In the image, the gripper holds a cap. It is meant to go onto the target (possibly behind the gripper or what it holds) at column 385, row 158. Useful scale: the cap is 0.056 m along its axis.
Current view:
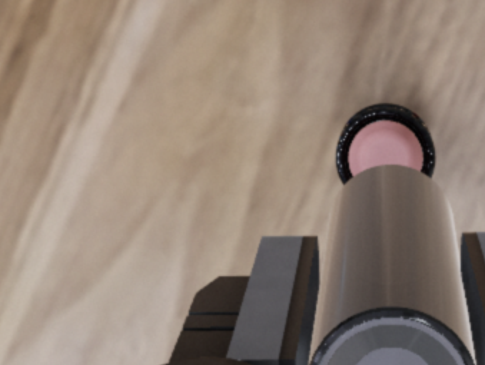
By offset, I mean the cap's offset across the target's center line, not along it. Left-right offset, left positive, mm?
-0.8 mm
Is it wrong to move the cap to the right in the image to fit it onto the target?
Yes
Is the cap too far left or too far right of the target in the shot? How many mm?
Right, 0.8 mm
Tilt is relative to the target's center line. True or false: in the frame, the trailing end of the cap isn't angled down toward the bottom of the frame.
False
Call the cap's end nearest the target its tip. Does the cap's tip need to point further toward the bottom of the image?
Yes
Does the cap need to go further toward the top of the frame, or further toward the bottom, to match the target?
Further toward the top
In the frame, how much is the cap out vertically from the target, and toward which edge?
9.7 mm, toward the bottom edge
